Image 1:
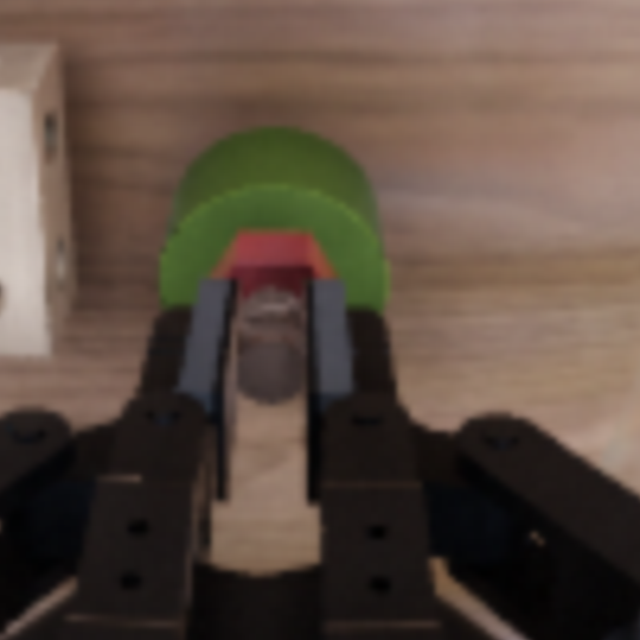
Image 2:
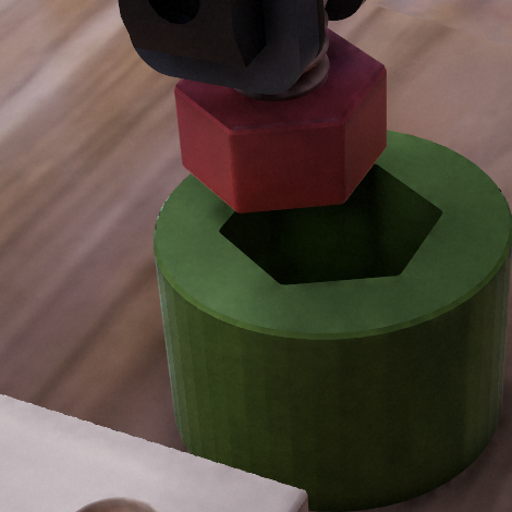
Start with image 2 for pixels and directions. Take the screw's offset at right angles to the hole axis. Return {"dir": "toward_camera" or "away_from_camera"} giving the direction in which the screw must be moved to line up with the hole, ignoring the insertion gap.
{"dir": "toward_camera"}
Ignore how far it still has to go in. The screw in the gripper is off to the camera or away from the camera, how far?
Away from the camera, 3 mm.
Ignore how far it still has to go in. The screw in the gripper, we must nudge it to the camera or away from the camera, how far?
To the camera, 3 mm.
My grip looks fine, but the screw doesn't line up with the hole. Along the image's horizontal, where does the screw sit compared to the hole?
To the left of it.
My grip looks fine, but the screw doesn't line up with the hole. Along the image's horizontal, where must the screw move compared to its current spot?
To the right of it.
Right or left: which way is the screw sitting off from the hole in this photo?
left
